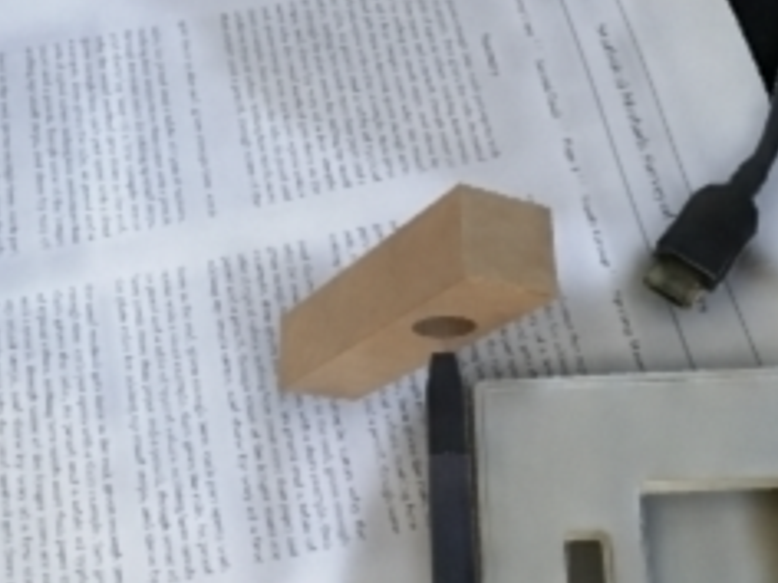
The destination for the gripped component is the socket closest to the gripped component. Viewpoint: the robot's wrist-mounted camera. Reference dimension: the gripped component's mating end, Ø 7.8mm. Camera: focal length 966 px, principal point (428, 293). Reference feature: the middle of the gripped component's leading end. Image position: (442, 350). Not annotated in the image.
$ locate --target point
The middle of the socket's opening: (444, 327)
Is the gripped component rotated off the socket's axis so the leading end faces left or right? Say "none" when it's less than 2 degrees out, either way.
none
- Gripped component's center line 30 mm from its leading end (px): (450, 502)
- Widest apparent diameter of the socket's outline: 66 px
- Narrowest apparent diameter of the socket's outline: 22 px
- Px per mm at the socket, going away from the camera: 1.6
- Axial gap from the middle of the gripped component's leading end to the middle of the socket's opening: 5.5 mm
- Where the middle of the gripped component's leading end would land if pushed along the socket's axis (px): (441, 324)
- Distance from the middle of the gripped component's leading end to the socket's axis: 2.1 mm
